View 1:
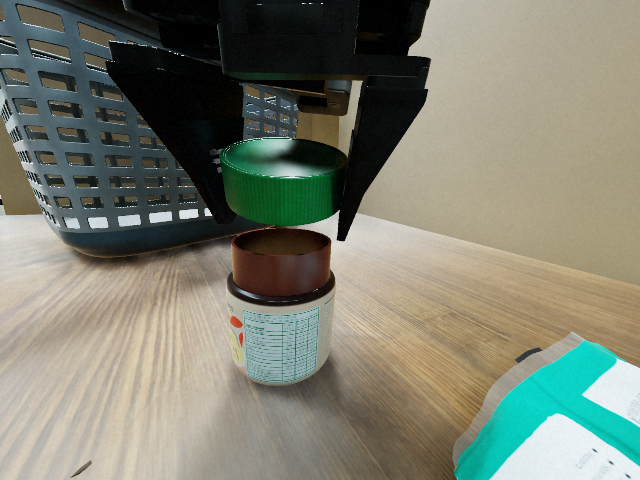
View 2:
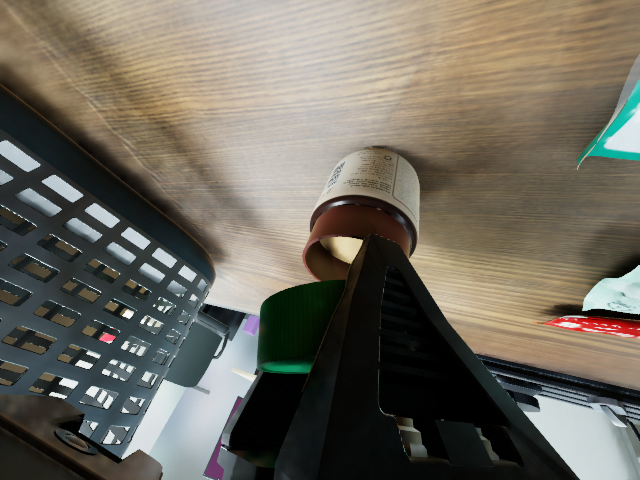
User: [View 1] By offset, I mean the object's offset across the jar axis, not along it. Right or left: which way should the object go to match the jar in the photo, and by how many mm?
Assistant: Left, 2.1 mm

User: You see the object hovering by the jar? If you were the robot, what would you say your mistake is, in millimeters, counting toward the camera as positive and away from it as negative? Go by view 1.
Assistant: -5.0 mm

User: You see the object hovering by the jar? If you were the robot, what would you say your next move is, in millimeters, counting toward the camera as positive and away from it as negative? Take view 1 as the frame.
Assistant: +5.0 mm

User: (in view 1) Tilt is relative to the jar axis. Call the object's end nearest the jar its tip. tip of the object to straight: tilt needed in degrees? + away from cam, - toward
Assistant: -21°
